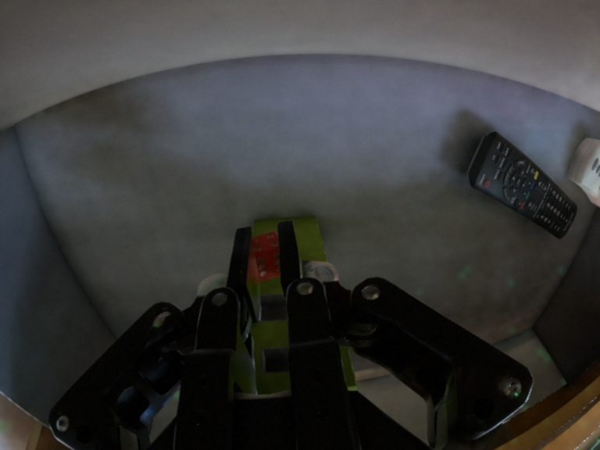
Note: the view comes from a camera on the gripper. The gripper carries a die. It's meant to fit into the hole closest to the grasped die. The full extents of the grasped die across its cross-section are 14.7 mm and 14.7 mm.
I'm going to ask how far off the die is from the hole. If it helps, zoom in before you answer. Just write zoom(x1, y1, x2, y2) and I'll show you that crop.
zoom(210, 240, 330, 360)
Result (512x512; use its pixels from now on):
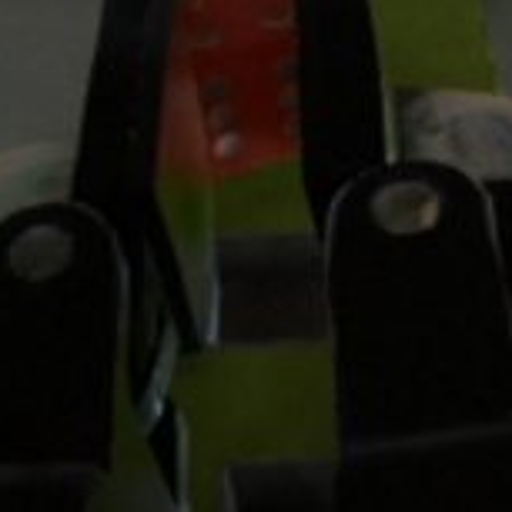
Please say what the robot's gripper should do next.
Tilt the die's back end 3.5° right and 2.6° towards the camera, pivoting on its leading end. Twist it 15.6° clockwise, as seen from its back end. Then guide it straight in.
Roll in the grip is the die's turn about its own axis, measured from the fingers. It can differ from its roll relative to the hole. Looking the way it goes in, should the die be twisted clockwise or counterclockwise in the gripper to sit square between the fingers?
It should be twisted clockwise in the gripper.
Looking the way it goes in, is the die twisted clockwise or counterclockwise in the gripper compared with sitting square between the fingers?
It's twisted counterclockwise in the gripper.
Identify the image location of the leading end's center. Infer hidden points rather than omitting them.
(252, 123)
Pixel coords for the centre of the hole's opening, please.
(278, 285)
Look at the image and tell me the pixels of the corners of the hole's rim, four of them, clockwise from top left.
(209, 239), (345, 230), (353, 335), (205, 344)
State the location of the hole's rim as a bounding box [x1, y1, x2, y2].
[205, 230, 353, 344]
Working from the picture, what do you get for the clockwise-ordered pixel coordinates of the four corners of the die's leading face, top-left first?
(172, 104), (297, 68), (338, 143), (201, 184)
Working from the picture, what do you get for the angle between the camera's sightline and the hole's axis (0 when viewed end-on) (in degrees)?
41.7
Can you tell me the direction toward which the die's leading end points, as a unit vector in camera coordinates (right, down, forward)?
[0.10, 0.86, 0.50]
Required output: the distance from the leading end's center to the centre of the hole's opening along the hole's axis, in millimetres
27
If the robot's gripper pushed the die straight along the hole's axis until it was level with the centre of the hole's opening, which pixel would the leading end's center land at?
(275, 287)
